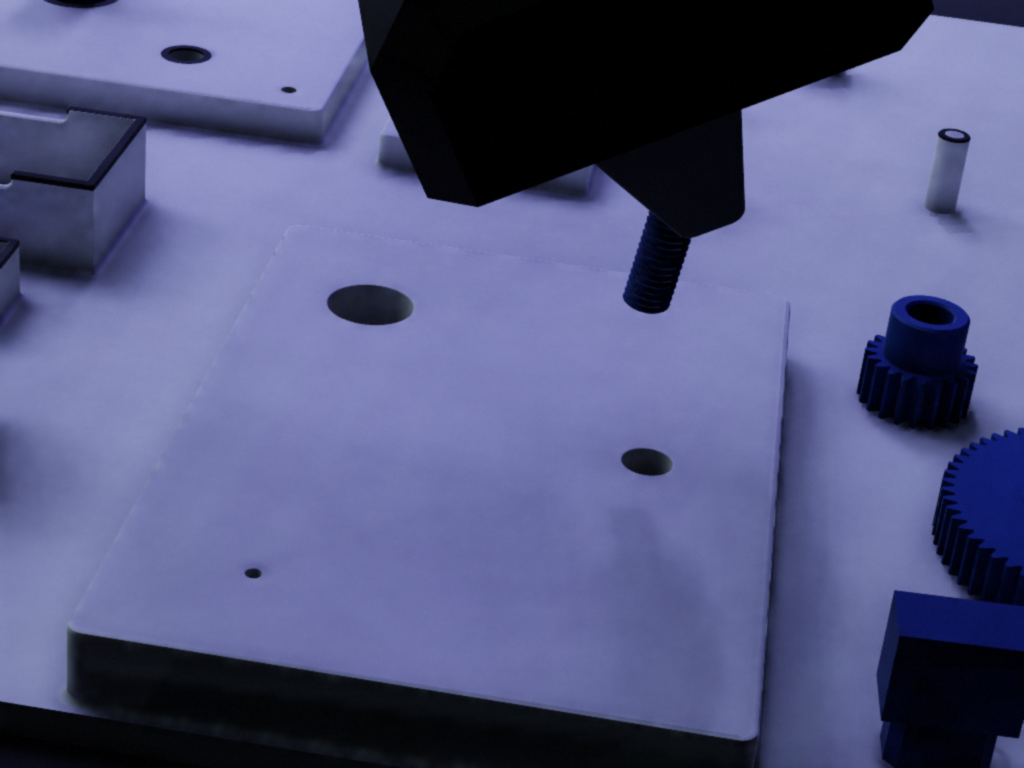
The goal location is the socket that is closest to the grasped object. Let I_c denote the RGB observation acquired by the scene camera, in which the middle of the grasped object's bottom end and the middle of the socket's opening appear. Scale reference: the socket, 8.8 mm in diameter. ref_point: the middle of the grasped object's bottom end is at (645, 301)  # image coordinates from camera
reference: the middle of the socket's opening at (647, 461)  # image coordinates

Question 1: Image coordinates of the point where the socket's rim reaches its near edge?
(645, 474)

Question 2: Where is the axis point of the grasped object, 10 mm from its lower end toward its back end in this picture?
(661, 252)

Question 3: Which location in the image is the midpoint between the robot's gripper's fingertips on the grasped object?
(695, 196)

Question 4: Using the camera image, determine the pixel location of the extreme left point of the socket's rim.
(621, 457)

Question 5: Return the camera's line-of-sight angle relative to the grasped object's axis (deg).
59 deg

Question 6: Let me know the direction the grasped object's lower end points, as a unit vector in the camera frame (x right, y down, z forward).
[-0.23, 0.80, 0.56]

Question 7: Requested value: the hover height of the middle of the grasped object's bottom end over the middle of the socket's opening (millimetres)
31 mm

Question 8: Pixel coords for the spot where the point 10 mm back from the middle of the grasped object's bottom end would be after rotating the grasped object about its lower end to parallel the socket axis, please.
(653, 248)

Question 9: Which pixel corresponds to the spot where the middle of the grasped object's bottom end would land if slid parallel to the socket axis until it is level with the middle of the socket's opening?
(624, 457)

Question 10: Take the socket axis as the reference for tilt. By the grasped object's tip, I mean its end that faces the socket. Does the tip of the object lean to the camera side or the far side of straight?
It leans to the far side, by 5°.

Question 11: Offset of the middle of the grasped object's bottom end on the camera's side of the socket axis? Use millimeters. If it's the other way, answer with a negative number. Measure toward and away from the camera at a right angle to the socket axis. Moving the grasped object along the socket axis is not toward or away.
0

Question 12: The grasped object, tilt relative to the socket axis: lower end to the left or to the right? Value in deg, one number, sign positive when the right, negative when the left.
-8

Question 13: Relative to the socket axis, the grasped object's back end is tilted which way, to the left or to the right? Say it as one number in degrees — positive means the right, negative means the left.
8
